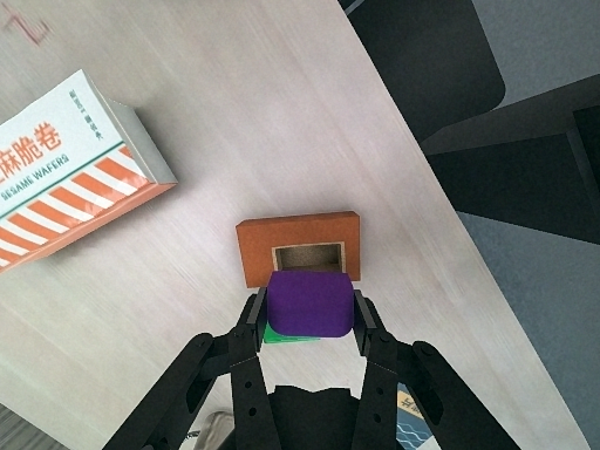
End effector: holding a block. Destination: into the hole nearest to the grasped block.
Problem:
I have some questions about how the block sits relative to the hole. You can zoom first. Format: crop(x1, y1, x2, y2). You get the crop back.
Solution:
crop(250, 250, 400, 400)
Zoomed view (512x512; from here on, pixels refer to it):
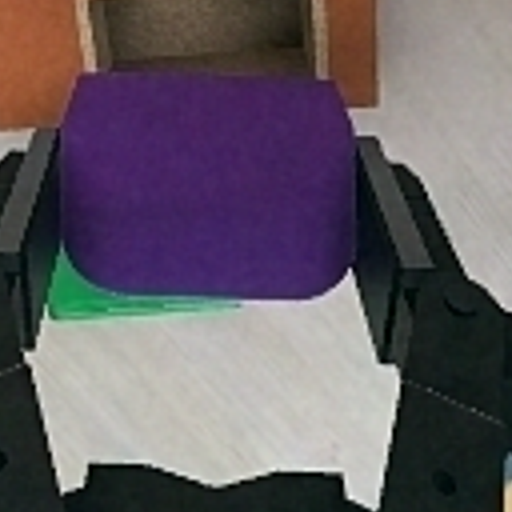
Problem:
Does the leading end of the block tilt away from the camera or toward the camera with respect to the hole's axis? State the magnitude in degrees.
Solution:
Toward, 4°
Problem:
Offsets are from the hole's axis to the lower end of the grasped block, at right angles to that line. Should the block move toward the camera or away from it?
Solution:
toward
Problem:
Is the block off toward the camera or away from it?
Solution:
away
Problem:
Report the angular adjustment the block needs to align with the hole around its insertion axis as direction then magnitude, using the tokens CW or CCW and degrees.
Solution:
CCW 6
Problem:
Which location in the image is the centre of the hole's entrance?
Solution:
(202, 39)
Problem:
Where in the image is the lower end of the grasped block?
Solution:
(205, 126)
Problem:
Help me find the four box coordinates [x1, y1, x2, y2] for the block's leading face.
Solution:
[77, 67, 338, 182]
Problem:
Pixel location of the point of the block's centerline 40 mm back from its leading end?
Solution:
(208, 260)
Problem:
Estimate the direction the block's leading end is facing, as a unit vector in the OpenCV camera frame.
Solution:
[0.03, -0.32, 0.95]
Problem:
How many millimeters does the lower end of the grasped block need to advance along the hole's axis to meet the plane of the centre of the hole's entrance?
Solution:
Hard to tell from this far: probably 14 to 34 mm. A closer look would help.
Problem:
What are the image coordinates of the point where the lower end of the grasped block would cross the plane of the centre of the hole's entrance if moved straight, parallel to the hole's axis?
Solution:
(203, 64)
